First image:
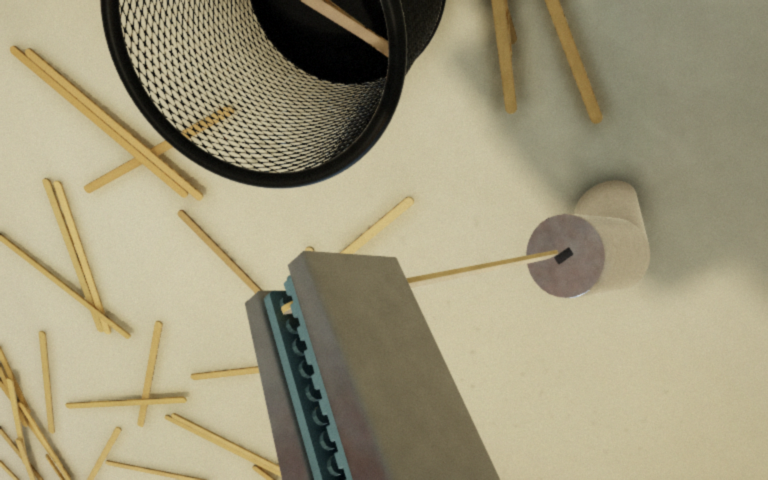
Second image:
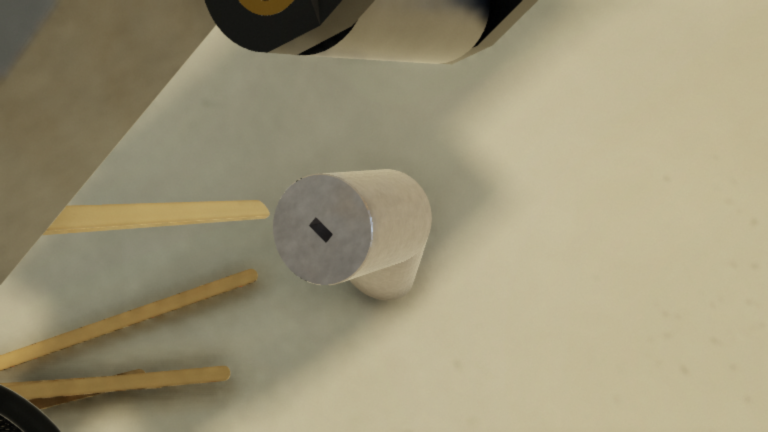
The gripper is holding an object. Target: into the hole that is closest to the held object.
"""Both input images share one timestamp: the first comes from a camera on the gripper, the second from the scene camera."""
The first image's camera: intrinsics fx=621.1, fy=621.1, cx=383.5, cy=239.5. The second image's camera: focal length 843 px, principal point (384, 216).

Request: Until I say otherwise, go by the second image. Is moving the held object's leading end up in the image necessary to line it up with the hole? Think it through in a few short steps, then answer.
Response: Leading end at (265, 209), hole at (320, 229)
Gap along the axis ≈ 23.1 mm
Pushed straight in, it lands at (311, 202)
Its miss has a component of 28.2 px up in the image
Scale that way ≈ 3.84 px/mm
Offset = 28.2 / 3.84 = 7.3 mm
=> No
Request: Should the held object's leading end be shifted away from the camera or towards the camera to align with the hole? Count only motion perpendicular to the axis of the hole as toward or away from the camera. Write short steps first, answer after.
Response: The second image: leading end at (265, 209), hole at (320, 229)
The first image: leading end at (553, 254), hole at (563, 255)
Let g be the gap along the axis, d the offset away from the second image's camera, and s the offset downward in the second image
s ≈ -7.3 mm
In the second image it looks 11.9 mm out along the axis: 0.47 g + 0.88 d + 0.03 s = 11.9
In the first image it looks -0.6 mm across the axis (down is positive): -0.99 d - 0.11 s = -0.6
Solving: g = 23.1 mm, d = 1.4 mm
=> Towards
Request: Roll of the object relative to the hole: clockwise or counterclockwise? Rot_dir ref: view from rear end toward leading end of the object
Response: Clockwise
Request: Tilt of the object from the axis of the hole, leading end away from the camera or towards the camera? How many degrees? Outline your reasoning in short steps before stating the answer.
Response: Leading end at (265, 209)
50 mm back along its center line: (135, 215)
If it were straight, that would be at (121, 228)
The difference has a component of 15.6 px towards the camera
At about 4.41 px/mm, that's 15.6 / 4.41 = 3.5 mm
Its rear end leans asin(3.5 / 50) = 4° that way, so its leading end points away from the camera
=> Away, 4°
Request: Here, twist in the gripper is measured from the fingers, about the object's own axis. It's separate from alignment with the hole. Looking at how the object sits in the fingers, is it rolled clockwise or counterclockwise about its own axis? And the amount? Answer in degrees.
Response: Clockwise, 4°
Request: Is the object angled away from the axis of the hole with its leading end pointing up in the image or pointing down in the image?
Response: Down
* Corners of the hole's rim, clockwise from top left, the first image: (553, 257), (568, 246), (573, 254), (558, 264)
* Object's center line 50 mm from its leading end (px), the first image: (468, 271)
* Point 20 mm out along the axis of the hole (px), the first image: (536, 256)
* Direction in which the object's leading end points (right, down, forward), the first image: [0.63, -0.07, 0.77]
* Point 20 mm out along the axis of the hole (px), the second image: (282, 237)
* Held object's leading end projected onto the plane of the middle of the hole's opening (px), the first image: (584, 253)
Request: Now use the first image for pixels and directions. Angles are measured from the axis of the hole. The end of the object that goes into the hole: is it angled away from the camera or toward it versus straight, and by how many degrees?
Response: Away from the camera, 2°
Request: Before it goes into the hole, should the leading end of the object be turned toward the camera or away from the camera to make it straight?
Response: toward
